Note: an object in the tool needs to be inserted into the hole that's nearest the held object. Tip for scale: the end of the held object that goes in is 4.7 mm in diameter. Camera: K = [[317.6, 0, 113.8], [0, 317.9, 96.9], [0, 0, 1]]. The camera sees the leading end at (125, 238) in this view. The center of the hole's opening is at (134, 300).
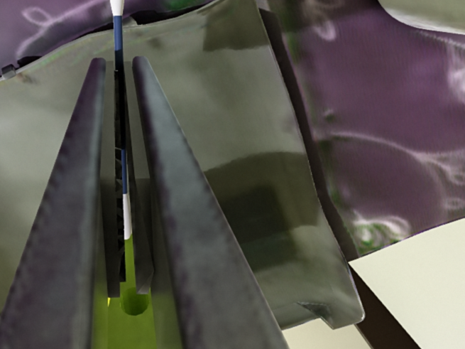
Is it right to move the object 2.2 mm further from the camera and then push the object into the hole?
Not yet. Swing the object's back end 6° to the left and 10° nearer to the camera, pivoting on its leading end. Then make that move, and push it straight in.
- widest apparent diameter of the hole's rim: 30 px
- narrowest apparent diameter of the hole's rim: 28 px
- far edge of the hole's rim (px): (132, 287)
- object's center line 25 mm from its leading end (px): (122, 159)
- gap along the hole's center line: 28.7 mm
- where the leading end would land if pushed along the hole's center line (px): (135, 306)
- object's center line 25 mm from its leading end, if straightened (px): (115, 167)
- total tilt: 11°
